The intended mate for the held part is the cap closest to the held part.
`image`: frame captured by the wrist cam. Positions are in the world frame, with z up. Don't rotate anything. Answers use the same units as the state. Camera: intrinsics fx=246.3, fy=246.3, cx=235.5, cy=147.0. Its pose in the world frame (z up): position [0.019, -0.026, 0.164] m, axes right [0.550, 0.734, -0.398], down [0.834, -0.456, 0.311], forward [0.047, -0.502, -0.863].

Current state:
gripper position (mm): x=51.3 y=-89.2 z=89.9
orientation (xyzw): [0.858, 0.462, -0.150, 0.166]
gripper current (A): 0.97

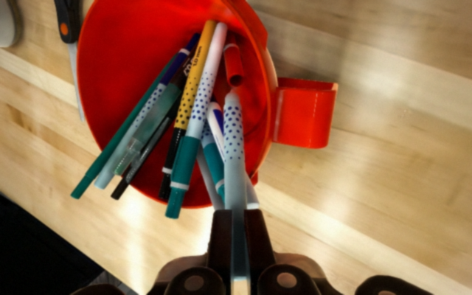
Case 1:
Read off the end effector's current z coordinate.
89.9
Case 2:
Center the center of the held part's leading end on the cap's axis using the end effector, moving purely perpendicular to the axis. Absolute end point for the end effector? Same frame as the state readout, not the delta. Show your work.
Now at x=51.3 y=-89.2 z=89.9
Move by x=5.2 y=-0.6 z=-5.2
x: 51.3 + 5.2 = 56.5
y: -89.2 - 0.6 = -89.8
z: 89.9 - 5.2 = 84.7
Final answer: x=56.5 y=-89.8 z=84.7
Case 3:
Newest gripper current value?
0.97 A
